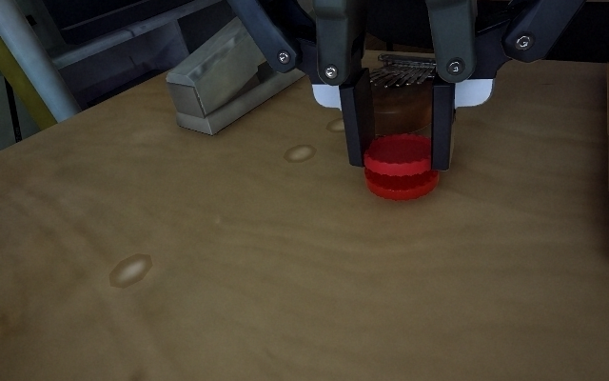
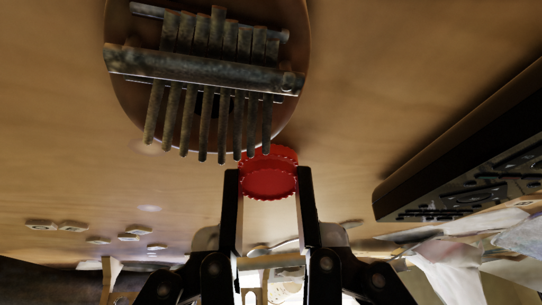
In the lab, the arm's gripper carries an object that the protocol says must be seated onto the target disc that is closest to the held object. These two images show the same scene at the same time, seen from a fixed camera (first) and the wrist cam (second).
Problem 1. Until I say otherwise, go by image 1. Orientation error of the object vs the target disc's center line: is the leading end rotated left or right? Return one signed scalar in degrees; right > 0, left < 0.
-1
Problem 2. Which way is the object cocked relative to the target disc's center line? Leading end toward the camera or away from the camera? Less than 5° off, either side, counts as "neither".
toward
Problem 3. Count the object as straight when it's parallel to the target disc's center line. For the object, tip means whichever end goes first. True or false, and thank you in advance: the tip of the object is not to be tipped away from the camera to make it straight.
False
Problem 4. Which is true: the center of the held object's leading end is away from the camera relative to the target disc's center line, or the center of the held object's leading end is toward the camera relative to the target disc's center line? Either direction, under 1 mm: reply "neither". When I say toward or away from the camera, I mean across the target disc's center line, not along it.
neither
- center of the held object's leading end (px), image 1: (400, 160)
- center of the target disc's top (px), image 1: (400, 167)
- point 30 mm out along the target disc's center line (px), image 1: (398, 105)
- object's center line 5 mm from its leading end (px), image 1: (400, 149)
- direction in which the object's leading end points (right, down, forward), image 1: [0.14, 0.87, 0.48]
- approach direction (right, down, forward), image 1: [0.19, 0.78, 0.60]
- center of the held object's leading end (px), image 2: (268, 176)
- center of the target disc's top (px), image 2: (268, 168)
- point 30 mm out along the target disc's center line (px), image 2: (270, 226)
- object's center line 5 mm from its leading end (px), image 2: (268, 184)
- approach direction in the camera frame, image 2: [-0.04, -0.87, 0.49]
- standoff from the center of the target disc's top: 4 mm
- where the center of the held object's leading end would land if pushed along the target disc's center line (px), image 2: (268, 169)
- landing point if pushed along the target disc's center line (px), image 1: (400, 168)
